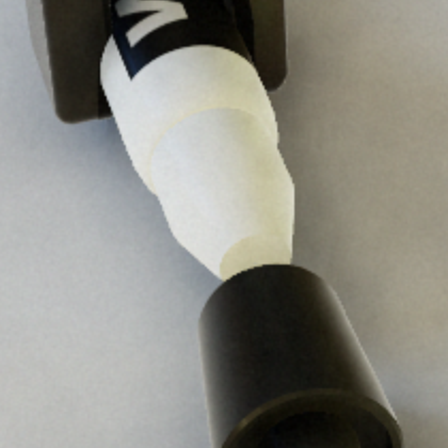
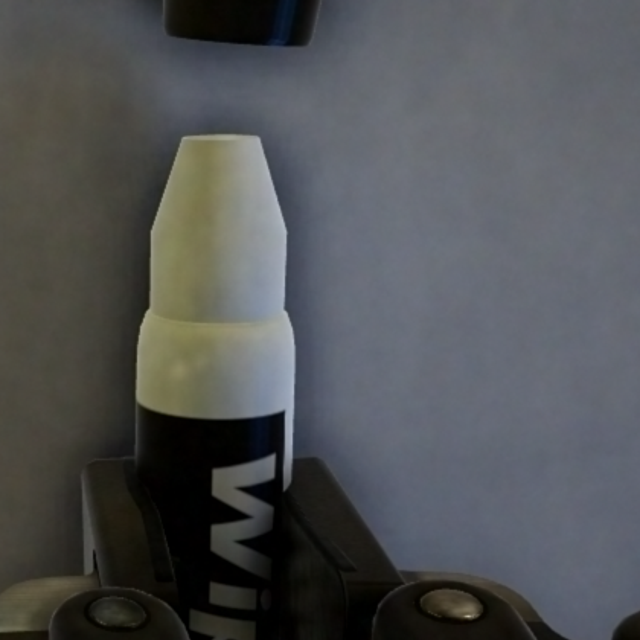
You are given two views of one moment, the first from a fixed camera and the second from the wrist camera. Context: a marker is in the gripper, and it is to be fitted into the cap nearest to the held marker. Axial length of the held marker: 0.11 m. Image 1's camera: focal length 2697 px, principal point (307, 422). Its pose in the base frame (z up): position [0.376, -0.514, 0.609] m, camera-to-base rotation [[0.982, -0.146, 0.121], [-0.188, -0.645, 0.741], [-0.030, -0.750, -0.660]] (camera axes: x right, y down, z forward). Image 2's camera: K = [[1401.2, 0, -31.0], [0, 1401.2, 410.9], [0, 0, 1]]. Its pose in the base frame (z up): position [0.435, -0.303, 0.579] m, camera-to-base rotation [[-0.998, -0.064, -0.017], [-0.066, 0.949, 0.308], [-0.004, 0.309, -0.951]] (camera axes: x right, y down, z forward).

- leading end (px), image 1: (255, 263)
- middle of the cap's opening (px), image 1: (269, 322)
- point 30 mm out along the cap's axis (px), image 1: (222, 162)
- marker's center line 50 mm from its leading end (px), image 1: (148, 3)
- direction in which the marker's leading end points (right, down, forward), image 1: [0.27, 0.67, -0.69]
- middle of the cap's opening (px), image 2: (236, 36)
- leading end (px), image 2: (220, 137)
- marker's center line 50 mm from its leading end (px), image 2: (208, 579)
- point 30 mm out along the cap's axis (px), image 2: (202, 316)
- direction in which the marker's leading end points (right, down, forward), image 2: [-0.02, -0.97, -0.26]
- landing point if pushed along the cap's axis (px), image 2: (233, 36)
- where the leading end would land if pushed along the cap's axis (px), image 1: (272, 321)
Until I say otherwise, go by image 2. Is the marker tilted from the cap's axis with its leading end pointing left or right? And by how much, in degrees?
left, 5 degrees
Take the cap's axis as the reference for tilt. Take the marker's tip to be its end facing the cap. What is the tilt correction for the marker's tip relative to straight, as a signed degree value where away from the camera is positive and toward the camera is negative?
-3°
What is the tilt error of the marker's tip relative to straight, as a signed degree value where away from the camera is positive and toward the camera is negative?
+3°
